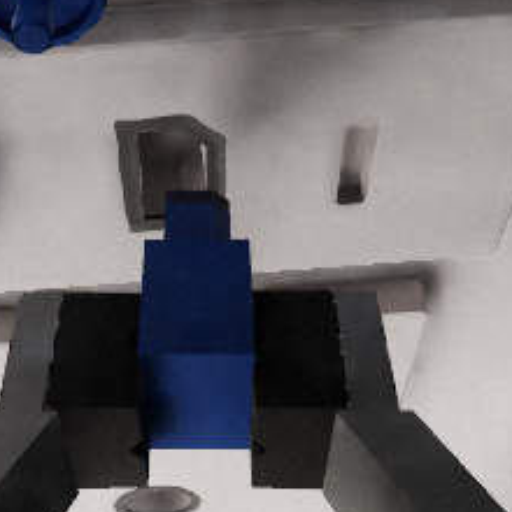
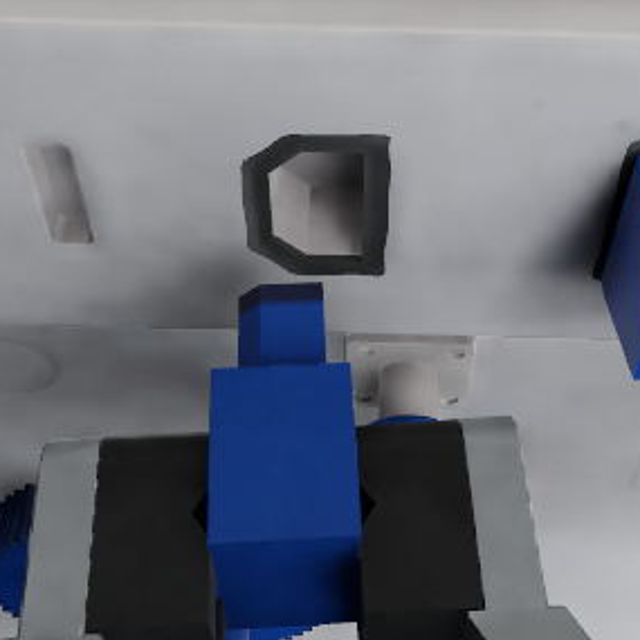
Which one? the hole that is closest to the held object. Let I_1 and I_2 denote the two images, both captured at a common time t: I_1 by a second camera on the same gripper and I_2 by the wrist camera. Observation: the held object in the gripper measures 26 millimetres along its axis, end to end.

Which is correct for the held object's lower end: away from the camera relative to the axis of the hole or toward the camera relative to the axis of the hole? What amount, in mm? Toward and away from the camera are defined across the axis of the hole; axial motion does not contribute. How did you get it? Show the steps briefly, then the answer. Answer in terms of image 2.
Image 2: leading end at [283, 329], hole at [316, 209]
Image 1: leading end at [198, 233], hole at [173, 177]
Let g be the gap along the axis, d the offset away from image 2's camera, and s the offset to the right in image 2
s ≈ -2.6 mm
In image 2 it looks 12.4 mm out along the axis: 0.78 g + 0.63 d + 0.01 s = 12.4
In image 1 it looks 7.7 mm out along the axis: 0.72 g - 0.69 d - 0.06 s = 7.7
Solving: g = 13.4 mm, d = 3.1 mm
So: Away, 3.1 mm

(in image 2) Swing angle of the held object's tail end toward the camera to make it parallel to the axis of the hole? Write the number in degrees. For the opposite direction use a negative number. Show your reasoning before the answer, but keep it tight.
Leading end at [283, 329]
20 mm back along its center line: [287, 520]
If it were straight, that would be at [268, 518]
The difference has a component of 1.6 px away from the camera
At about 4.71 px/mm, that's 1.6 / 4.71 = 0.3 mm
Its tail end leans asin(0.3 / 20) = 1° that way, so its leading end points toward the camera
So: +1

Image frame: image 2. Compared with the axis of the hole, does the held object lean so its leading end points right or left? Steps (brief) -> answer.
Leading end at [283, 329]
20 mm back along its center line: [287, 520]
If it were straight, that would be at [268, 518]
The difference has a component of 19.1 px right
At about 11.21 px/mm, that's 19.1 / 11.21 = 1.7 mm
Its tail end leans asin(1.7 / 20) = 5° that way, so its leading end points left
So: Left
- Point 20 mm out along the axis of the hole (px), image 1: [182, 286]
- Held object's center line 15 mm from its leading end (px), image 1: [198, 325]
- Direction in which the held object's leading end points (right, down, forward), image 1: [0.03, -0.73, 0.68]
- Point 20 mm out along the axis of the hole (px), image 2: [306, 371]
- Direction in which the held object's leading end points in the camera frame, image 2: [-0.07, -0.77, 0.64]
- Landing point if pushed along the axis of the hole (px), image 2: [291, 225]
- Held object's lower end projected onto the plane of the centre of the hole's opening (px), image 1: [191, 161]
